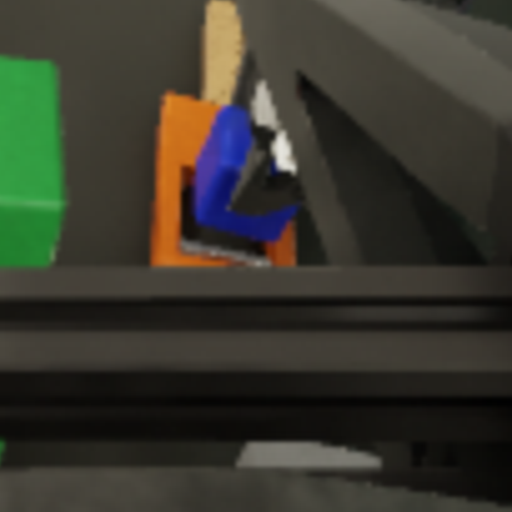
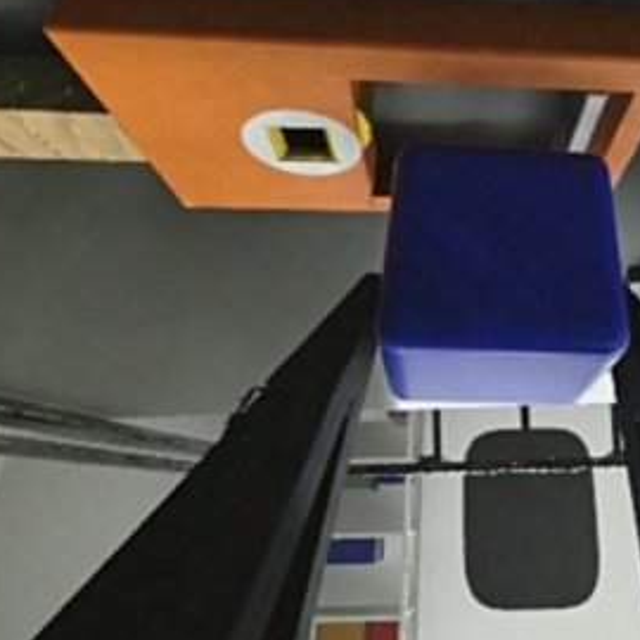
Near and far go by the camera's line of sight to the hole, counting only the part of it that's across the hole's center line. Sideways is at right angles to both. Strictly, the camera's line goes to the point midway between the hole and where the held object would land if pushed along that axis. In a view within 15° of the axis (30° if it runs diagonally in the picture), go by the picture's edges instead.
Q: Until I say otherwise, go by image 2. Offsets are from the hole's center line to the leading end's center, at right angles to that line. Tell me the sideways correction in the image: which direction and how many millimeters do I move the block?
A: Left, 2.3 mm
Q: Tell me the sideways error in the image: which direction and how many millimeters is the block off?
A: Right, 2.3 mm
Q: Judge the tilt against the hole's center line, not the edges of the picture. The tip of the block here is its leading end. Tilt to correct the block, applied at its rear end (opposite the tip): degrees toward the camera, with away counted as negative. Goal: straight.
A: -4°
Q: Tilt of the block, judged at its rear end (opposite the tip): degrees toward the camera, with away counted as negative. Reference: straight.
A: 4°
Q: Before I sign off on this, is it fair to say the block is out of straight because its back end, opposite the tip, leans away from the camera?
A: No
